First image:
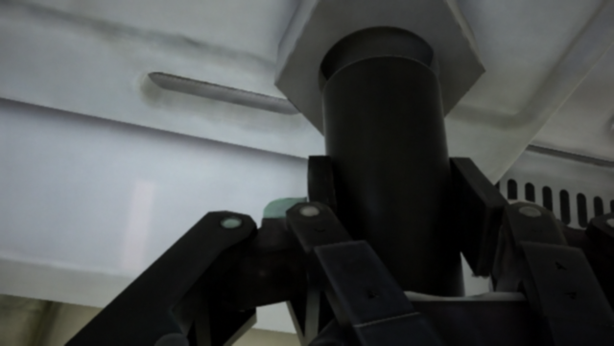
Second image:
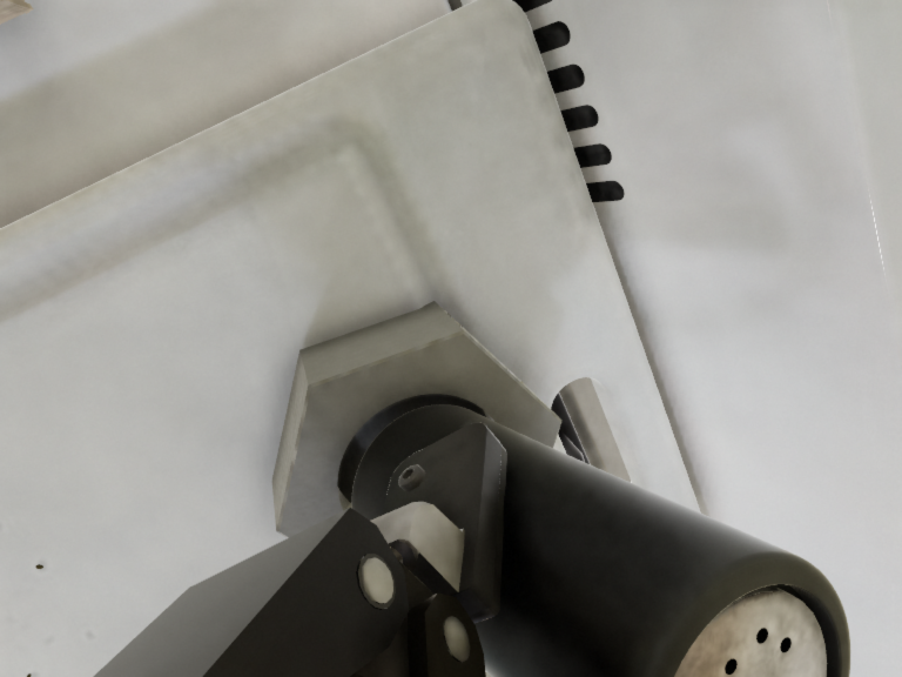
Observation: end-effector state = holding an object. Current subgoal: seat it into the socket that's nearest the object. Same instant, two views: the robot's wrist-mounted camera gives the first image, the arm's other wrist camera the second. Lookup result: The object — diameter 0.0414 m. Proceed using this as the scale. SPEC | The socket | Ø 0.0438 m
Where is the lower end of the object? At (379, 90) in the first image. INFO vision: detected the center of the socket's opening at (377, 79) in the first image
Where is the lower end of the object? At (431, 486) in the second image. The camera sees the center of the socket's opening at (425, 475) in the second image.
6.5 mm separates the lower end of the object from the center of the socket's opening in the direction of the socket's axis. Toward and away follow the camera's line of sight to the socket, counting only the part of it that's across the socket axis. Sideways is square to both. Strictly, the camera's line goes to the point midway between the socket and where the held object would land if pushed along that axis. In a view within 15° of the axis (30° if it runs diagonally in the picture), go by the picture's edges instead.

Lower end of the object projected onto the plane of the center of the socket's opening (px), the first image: (378, 79)
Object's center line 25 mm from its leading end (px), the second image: (480, 522)
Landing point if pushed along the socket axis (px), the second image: (424, 473)
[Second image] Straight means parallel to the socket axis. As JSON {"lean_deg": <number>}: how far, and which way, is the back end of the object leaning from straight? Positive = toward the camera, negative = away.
{"lean_deg": 6}
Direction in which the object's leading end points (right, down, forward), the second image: [-0.43, -0.11, 0.89]
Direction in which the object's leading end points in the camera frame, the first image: [-0.01, -0.89, 0.46]
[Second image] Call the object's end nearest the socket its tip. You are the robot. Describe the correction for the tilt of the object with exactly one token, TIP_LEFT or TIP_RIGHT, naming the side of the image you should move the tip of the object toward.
TIP_RIGHT
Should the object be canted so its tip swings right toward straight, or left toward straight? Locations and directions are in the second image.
Right
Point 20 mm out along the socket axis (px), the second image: (447, 518)
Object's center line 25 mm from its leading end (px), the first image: (385, 152)
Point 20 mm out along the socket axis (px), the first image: (381, 116)
